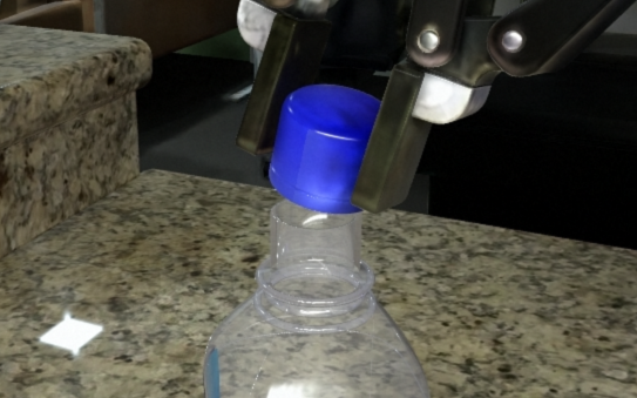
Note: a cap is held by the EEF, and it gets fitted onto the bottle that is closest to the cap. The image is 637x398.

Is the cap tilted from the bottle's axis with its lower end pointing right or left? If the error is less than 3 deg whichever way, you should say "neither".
Left
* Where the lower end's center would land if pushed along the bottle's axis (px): [324, 214]
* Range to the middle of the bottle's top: 24.8 cm

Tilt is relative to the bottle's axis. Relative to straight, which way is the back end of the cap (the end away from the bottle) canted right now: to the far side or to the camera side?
Camera side

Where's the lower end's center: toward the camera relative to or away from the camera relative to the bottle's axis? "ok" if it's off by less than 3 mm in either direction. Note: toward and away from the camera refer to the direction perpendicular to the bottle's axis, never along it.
ok
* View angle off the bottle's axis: 67 deg
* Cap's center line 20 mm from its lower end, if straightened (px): [326, 111]
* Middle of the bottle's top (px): [316, 212]
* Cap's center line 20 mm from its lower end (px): [338, 117]
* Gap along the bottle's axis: 0.009 m
